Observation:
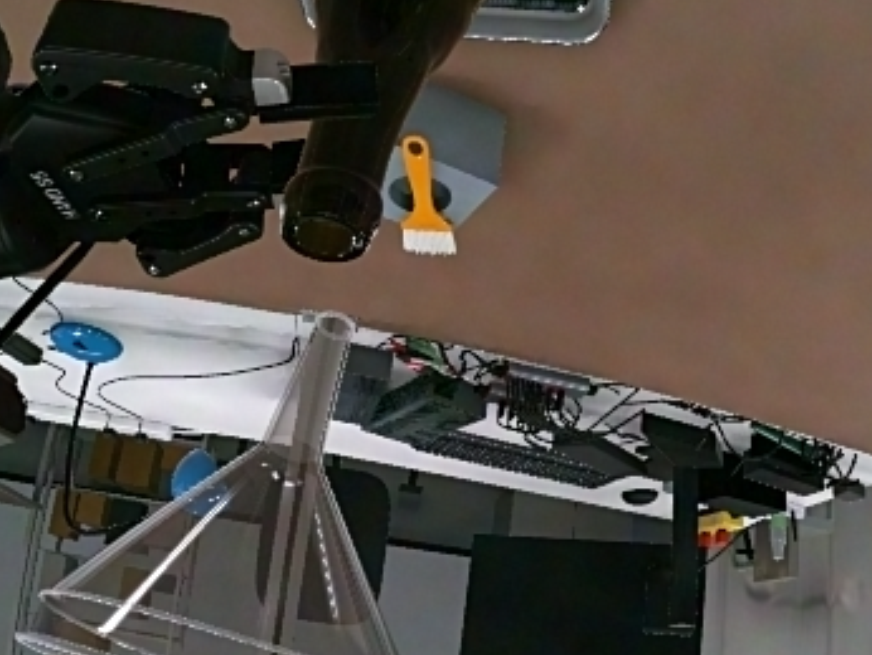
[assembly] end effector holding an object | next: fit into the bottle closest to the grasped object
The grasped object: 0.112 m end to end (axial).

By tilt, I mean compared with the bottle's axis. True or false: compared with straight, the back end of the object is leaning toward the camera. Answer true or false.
true
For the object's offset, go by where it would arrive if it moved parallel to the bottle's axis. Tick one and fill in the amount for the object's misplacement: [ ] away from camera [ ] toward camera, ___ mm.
Toward camera, 5 mm
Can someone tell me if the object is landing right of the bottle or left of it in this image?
It's landing right of it.
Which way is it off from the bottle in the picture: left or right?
Right
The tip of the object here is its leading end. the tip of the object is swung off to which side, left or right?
right
